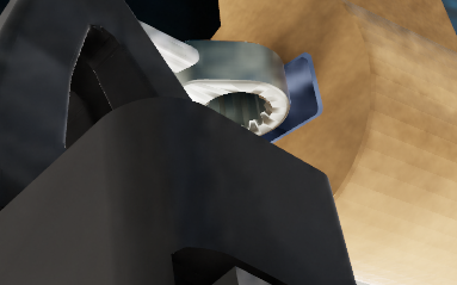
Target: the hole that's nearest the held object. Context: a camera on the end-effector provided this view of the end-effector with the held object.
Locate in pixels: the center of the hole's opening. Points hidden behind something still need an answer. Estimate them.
[267, 110]
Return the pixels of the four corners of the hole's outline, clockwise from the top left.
[219, 109], [306, 54], [319, 112], [229, 166]
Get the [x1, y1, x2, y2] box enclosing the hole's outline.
[219, 54, 319, 166]
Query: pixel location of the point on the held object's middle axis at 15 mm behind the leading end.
[201, 77]
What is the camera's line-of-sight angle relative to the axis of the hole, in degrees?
47
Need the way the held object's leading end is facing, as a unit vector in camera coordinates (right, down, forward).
[0.78, 0.40, 0.48]
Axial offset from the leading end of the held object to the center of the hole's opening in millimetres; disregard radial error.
1.2 mm
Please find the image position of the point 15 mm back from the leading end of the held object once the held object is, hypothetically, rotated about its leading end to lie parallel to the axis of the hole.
[203, 83]
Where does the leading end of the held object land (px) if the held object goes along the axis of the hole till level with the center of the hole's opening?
[276, 111]
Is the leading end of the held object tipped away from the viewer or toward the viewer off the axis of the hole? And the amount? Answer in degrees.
3° toward
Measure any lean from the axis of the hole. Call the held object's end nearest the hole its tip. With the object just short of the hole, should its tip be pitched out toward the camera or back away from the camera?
Back away from the camera
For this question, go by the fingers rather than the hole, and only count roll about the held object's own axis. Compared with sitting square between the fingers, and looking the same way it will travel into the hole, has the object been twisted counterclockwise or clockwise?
clockwise
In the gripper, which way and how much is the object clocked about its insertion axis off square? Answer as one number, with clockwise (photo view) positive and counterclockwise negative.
8°
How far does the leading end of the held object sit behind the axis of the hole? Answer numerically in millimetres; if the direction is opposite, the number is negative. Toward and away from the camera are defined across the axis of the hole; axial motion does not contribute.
-2.0
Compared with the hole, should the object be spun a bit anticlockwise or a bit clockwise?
clockwise
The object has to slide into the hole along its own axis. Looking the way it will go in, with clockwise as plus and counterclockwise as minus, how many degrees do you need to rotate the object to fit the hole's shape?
+2°
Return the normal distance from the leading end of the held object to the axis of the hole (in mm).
2.0
